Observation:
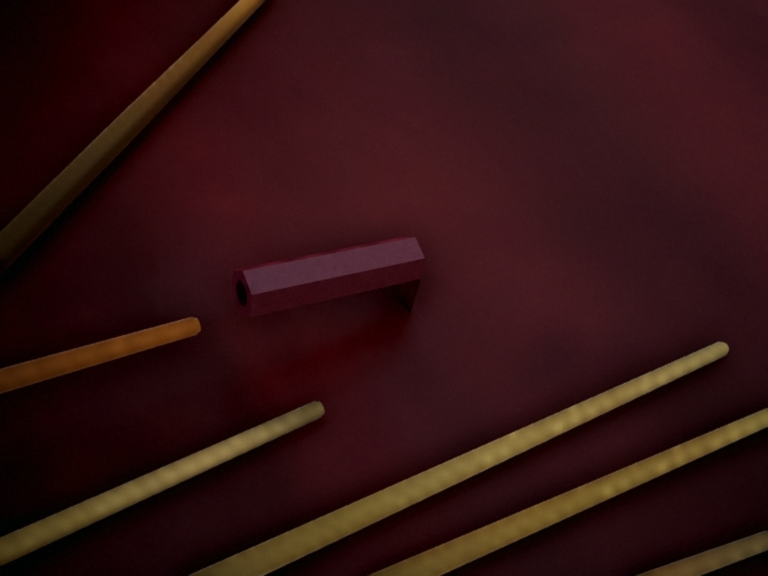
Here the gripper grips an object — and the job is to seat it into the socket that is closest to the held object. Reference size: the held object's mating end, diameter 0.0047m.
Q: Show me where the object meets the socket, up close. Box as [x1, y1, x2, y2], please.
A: [80, 250, 270, 440]
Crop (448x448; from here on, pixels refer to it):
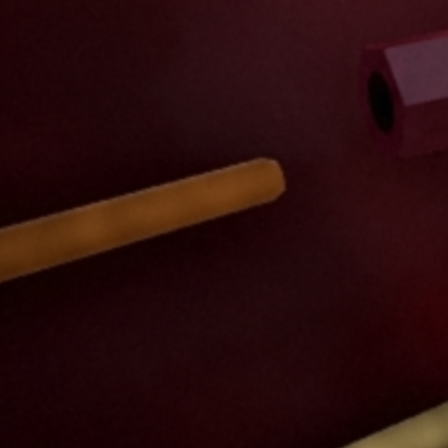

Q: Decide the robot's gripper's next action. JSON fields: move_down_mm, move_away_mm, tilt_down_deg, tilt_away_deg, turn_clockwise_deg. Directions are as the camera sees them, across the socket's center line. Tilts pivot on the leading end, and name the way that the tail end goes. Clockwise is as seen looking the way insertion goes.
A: {"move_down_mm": -5.0, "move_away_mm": -4.3, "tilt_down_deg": -3, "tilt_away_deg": -3, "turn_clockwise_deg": 0}
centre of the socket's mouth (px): [380, 102]
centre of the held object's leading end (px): [279, 175]
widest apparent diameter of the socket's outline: 65 px
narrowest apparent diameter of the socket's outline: 23 px
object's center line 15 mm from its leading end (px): [128, 218]
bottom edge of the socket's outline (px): [387, 134]
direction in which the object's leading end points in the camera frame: [0.86, -0.25, 0.45]
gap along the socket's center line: 0.0103 m
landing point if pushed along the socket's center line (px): [376, 154]
